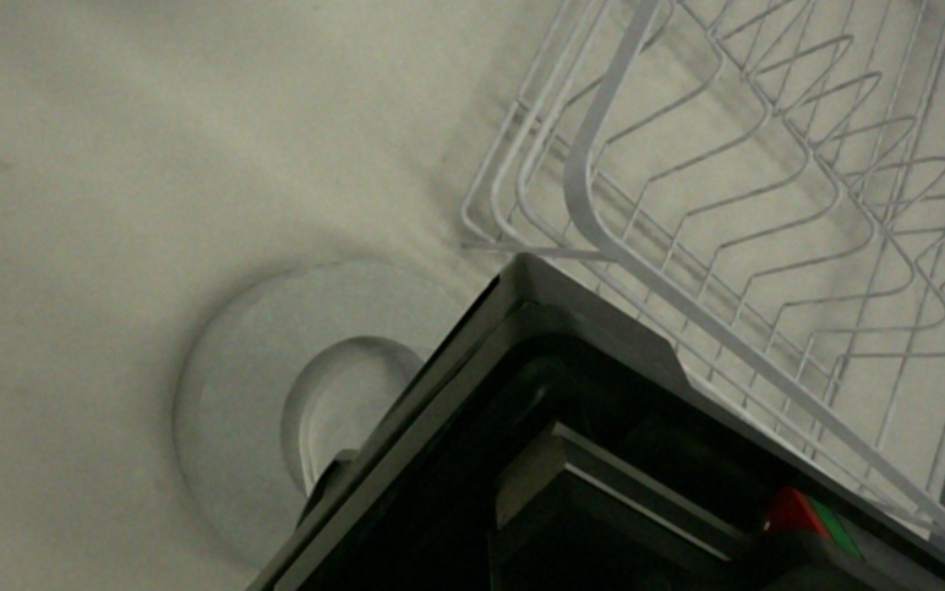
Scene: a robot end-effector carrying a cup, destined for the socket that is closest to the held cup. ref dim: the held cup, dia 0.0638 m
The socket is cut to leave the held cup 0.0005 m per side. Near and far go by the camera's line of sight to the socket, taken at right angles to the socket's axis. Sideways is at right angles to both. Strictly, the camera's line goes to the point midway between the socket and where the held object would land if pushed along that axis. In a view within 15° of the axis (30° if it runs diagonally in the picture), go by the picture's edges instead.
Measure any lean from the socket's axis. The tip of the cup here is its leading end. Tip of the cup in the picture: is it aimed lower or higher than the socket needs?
higher
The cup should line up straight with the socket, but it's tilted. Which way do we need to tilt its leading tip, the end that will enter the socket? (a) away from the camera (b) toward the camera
b
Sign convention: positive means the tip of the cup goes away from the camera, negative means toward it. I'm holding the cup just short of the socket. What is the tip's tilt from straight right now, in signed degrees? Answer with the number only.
15
